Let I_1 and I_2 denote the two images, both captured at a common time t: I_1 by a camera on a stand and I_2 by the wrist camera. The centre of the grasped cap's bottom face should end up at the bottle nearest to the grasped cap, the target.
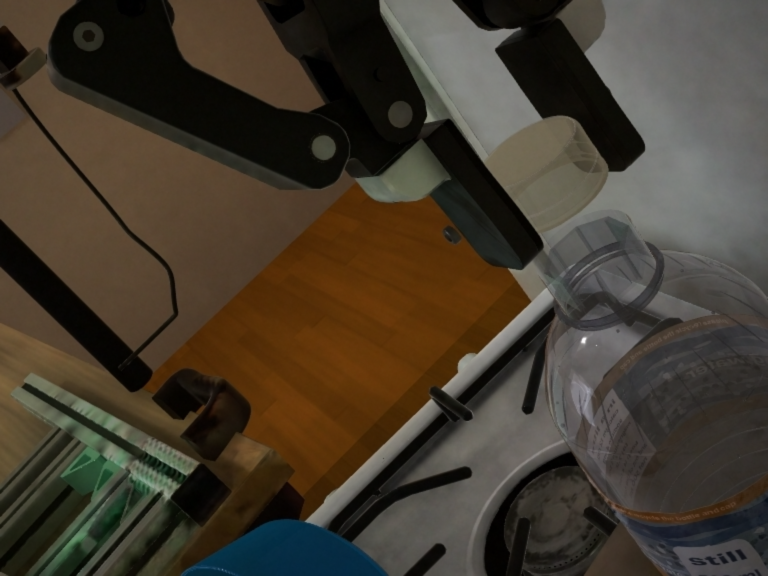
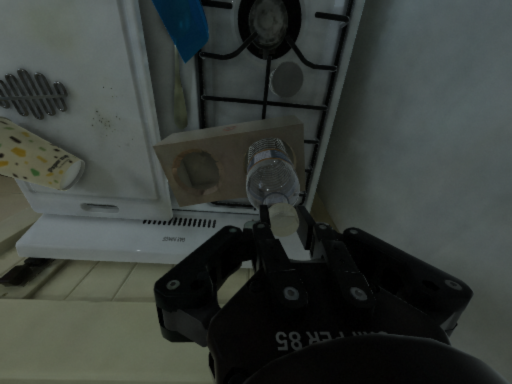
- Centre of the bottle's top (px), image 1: (585, 249)
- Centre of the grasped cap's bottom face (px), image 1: (554, 195)
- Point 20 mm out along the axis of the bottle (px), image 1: (543, 186)
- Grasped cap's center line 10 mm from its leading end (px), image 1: (532, 162)
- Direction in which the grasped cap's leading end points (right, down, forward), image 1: [0.56, 0.71, 0.42]
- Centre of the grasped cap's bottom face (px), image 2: (281, 215)
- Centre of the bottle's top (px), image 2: (276, 210)
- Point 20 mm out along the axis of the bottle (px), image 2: (278, 223)
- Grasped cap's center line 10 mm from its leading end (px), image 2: (283, 222)
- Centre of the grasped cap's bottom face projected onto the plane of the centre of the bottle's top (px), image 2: (279, 207)
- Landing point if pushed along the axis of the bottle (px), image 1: (582, 238)
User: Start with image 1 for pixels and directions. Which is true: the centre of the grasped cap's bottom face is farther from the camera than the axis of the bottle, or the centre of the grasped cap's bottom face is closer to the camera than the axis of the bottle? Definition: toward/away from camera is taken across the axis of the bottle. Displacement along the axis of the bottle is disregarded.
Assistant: Farther
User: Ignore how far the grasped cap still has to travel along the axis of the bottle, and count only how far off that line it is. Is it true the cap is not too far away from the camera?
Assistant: No
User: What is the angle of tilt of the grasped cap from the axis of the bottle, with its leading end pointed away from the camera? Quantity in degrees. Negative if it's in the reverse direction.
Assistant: -2
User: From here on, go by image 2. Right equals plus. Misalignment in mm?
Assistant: 3.5 mm
